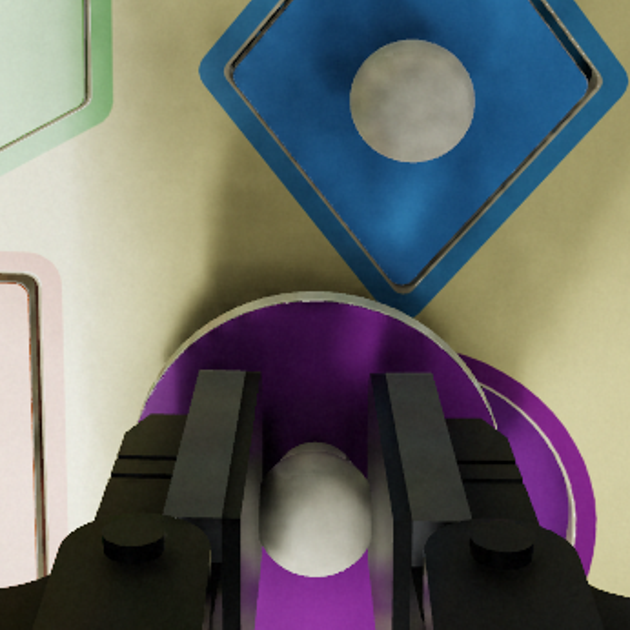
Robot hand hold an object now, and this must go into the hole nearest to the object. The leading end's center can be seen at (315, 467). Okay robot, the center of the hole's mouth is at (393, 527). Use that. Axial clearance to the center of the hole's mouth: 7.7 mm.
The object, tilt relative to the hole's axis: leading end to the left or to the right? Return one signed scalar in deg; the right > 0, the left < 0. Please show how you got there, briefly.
Leading end at (315, 467)
10 mm back along its center line: (315, 509)
If it were straight, that would be at (313, 517)
The difference has a component of 1.4 px to the right
At about 9.26 px/mm, that's 1.4 / 9.26 = 0.2 mm
Its tail end leans asin(0.2 / 10) = 1° that way, so its leading end points to the left
Final answer: -1
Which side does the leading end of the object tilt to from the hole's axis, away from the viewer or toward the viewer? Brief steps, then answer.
If it were straight, the object would be seen about 31° from end-on
It's seen about 26° from end-on
Its tail end leans 31 - 26 = 5° toward the viewer, so its leading end points away from the viewer
Final answer: Away
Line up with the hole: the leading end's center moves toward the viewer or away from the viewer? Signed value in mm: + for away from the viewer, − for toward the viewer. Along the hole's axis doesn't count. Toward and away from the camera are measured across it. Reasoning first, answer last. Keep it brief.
Leading end at (315, 467), hole at (393, 527)
Gap along the axis ≈ 7.7 mm
Pushed straight in, it lands at (317, 432)
Its miss has a component of 93.4 px toward the viewer
Scale that way ≈ 7.35 px/mm
Offset = 93.4 / 7.35 = 12.7 mm
Final answer: 12.7
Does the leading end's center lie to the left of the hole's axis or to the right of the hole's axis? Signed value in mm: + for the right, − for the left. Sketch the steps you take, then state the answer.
Leading end at (315, 467), hole at (393, 527)
Gap along the axis ≈ 7.7 mm
Pushed straight in, it lands at (317, 432)
Its miss has a component of 75.4 px to the left
Scale that way ≈ 8.27 px/mm
Offset = 75.4 / 8.27 = 9.1 mm
Final answer: -9.1
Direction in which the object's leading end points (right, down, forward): [0.05, -0.16, 0.99]
